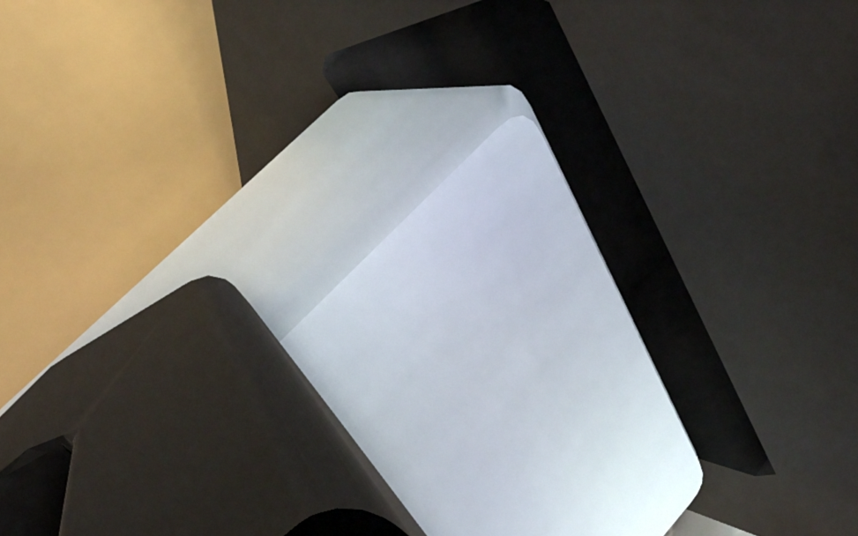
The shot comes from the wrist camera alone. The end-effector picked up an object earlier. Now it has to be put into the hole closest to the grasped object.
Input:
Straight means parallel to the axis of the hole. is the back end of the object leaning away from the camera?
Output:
yes

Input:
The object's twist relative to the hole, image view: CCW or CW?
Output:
CW

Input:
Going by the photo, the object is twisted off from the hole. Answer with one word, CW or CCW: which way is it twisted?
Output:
CW

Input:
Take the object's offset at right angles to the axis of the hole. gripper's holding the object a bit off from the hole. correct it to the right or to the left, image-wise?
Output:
to the left

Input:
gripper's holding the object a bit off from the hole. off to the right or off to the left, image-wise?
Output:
to the right

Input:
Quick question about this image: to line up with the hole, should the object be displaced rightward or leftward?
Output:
It should be displaced leftward.

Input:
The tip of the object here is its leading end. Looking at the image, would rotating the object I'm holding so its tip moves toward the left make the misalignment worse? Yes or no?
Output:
No

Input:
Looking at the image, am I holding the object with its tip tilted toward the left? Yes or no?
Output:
No
